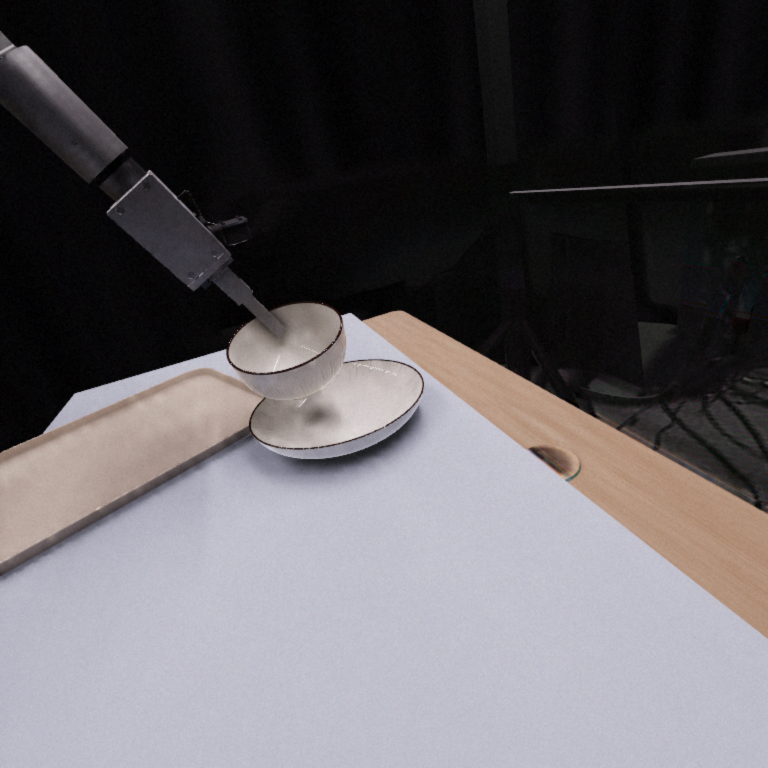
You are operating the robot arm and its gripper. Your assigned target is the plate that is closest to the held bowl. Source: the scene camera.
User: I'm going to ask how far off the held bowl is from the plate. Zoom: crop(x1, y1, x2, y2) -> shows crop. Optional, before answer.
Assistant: crop(100, 170, 510, 580)
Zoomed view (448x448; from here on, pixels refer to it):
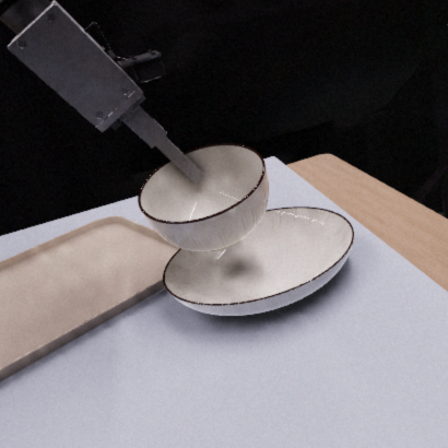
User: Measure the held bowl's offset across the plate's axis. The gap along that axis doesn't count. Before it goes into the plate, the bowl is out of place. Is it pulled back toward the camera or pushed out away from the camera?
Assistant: Pushed out
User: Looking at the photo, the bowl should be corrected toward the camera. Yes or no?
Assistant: Yes
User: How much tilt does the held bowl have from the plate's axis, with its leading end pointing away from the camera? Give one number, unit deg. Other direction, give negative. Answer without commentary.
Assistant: 16
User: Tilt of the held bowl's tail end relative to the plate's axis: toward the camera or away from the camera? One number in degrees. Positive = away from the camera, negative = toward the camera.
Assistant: -16
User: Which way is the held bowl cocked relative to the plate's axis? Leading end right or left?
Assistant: right
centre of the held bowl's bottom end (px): (223, 232)
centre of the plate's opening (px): (258, 247)
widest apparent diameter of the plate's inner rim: 194 px
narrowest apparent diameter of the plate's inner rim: 83 px
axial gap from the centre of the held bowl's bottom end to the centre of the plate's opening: 10.1 mm
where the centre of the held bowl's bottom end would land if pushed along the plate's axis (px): (226, 241)
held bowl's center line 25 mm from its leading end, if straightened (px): (215, 209)
